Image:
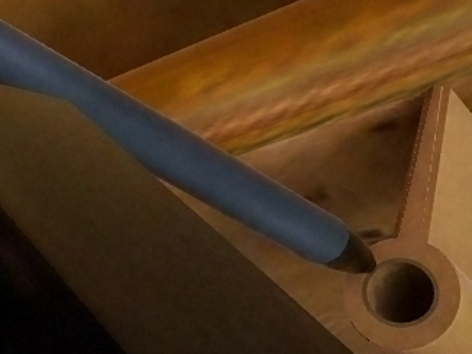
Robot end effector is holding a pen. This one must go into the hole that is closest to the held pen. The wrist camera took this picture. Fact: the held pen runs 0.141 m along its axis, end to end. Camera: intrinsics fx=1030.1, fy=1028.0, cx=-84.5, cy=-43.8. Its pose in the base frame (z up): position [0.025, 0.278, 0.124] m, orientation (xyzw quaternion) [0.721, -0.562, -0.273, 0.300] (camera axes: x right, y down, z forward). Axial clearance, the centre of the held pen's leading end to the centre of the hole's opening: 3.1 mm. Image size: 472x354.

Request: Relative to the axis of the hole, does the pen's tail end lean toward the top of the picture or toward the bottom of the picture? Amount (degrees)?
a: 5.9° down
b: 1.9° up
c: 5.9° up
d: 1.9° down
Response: c

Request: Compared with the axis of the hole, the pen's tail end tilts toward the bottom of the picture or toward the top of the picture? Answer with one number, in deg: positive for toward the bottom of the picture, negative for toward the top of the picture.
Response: -5.9

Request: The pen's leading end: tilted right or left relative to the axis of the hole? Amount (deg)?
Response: right, 13.5°

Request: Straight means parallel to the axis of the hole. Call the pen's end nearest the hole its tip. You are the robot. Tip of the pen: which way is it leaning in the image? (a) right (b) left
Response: a

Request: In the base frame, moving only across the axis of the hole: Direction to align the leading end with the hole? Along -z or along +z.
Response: +z

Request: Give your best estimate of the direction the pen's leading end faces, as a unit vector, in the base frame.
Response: [-0.38, -0.92, 0.09]

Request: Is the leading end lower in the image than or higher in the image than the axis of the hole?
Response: higher

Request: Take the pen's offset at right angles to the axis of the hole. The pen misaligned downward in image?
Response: No

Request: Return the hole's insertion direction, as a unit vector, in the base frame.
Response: [-0.59, -0.81, 0.00]
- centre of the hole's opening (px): [399, 292]
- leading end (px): [369, 265]
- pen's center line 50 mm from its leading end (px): [173, 153]
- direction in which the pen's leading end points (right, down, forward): [0.81, 0.48, 0.34]
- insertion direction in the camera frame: [0.66, 0.53, 0.53]
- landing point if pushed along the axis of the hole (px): [376, 271]
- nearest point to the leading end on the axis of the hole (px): [392, 285]
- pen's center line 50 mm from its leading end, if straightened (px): [237, 148]
